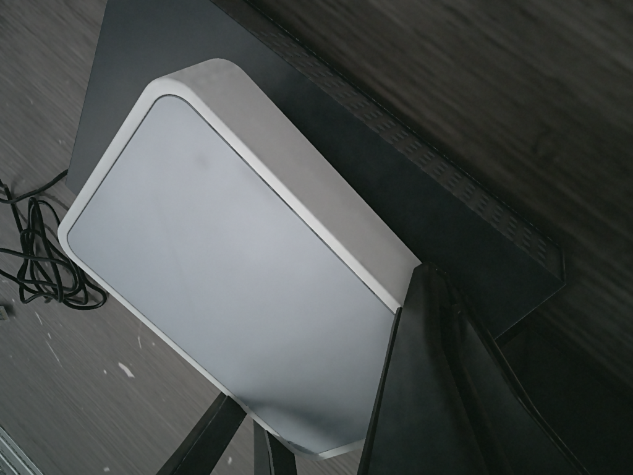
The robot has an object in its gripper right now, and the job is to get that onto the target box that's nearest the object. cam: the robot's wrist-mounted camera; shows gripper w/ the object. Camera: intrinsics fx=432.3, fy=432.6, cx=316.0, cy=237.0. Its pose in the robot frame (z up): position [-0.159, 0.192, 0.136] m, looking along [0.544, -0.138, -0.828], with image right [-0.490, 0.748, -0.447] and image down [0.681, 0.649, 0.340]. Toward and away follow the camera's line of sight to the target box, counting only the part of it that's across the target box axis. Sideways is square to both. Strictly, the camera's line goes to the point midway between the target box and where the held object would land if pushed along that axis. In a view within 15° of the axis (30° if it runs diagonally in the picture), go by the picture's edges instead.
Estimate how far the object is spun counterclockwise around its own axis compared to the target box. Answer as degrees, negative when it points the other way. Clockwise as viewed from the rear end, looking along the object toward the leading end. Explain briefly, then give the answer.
Across its leading end, its midline runs from (152, 136) to (398, 379)
Matched to the target box, that would run from (137, 168) to (428, 362)
So it's rolled about 14° clockwise
So: -14
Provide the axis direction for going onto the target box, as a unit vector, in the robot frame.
[0.00, 0.00, -1.00]
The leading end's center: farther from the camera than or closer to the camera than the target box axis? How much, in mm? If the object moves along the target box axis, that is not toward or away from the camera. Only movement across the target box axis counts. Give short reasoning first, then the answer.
Leading end at (285, 267), target box at (247, 221)
Gap along the axis ≈ 12.2 mm
Pushed straight on, it lands at (304, 251)
Its miss has a component of 31.2 px closer to the camera
Scale that way ≈ 2.42 px/mm
Offset = 31.2 / 2.42 = 12.9 mm
So: Closer, 12.9 mm
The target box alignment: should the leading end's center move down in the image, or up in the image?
Up
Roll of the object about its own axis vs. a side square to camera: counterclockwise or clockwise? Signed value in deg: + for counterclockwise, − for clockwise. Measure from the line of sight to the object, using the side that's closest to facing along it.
-16
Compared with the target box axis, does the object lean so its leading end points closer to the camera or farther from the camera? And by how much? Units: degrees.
Farther, 1°
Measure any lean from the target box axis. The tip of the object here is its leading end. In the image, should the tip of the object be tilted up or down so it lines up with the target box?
down
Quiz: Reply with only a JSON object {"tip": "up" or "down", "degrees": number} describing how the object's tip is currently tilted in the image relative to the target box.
{"tip": "up", "degrees": 13}
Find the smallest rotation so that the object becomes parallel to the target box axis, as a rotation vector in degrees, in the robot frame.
[12, -4, 0]
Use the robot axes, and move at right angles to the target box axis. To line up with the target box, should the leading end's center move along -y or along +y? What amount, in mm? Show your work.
Move down in the image ≈ -18.2 mm, along [0.34, 0.94, 0.00]
Move farther from the camera ≈ 12.9 mm, along [0.94, -0.34, 0.00]
y: -18.2 × 0.94 + 12.9 × -0.34 = -21.5 mm
So: -y, 21.5 mm
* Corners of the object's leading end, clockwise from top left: (220, 41), (496, 339), (325, 408), (104, 205)
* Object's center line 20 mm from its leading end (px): (256, 311)
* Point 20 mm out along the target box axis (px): (208, 242)
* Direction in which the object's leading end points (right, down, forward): [0.31, -0.51, 0.80]
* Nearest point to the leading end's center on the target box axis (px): (224, 233)
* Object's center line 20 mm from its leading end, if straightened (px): (245, 298)
